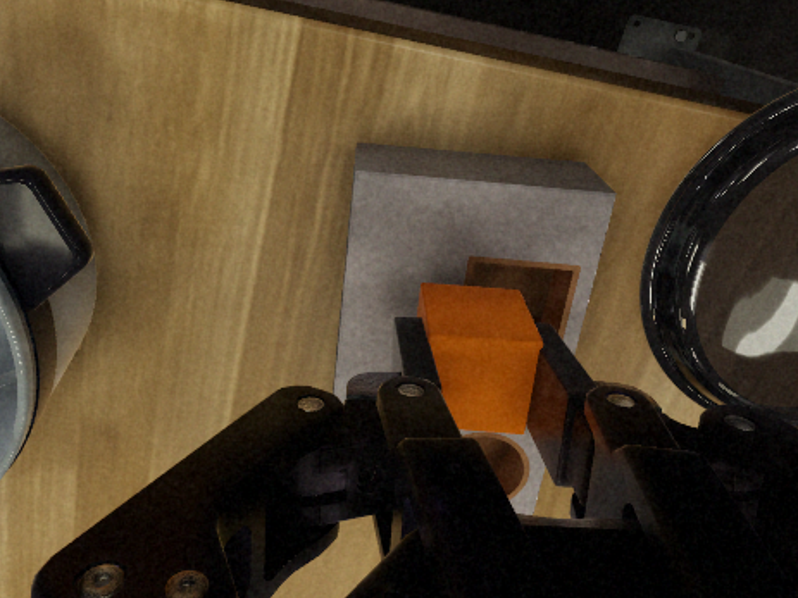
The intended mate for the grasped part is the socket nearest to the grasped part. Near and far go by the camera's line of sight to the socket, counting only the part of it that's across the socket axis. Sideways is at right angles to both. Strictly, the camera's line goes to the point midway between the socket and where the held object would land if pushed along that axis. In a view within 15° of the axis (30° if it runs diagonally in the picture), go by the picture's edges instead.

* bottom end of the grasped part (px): [463, 328]
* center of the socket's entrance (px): [514, 310]
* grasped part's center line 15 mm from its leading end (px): [471, 360]
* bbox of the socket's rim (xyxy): [458, 261, 573, 356]
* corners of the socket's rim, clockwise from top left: [474, 261], [573, 270], [552, 356], [458, 347]
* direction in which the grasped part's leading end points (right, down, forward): [0.05, -0.38, 0.92]
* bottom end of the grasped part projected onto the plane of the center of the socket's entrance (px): [458, 310]
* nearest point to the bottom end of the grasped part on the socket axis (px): [522, 328]
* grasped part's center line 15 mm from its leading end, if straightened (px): [471, 360]
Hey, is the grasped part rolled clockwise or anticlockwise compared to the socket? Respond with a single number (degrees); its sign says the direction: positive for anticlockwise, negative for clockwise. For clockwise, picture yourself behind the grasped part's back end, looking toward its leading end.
+1.0
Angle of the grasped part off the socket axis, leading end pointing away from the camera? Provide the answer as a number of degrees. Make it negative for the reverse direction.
+0.4
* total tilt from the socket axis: 0.4°
